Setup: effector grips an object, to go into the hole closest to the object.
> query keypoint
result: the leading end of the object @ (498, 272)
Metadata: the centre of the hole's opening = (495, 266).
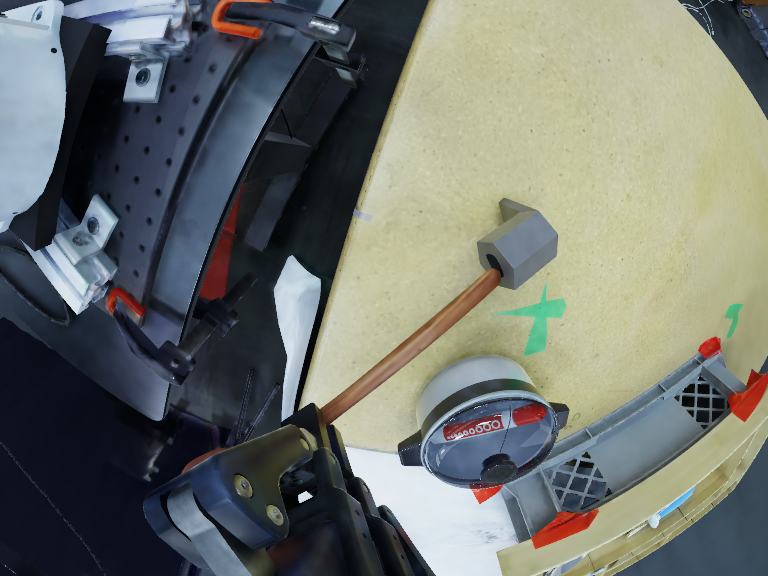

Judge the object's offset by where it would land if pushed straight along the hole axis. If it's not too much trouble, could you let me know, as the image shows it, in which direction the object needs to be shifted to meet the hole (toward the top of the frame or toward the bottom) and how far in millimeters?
Toward the top of the frame, 4.4 mm
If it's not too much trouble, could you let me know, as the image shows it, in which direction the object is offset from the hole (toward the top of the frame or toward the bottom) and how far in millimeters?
Toward the bottom of the frame, 4.4 mm
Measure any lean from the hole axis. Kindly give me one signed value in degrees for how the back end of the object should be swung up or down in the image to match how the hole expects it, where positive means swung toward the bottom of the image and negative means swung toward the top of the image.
-4.5°
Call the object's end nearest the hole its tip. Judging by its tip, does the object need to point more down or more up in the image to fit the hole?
down
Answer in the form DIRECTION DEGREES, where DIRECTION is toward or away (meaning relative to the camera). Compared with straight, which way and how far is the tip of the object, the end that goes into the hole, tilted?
away 7.1
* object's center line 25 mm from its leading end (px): (471, 296)
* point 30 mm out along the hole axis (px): (457, 293)
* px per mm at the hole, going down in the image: 1.6
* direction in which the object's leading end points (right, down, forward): [0.77, -0.58, 0.27]
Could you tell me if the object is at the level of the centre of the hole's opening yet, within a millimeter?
yes
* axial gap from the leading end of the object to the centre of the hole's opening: 0.6 mm
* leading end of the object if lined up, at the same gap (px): (494, 266)
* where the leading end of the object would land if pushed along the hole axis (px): (499, 271)
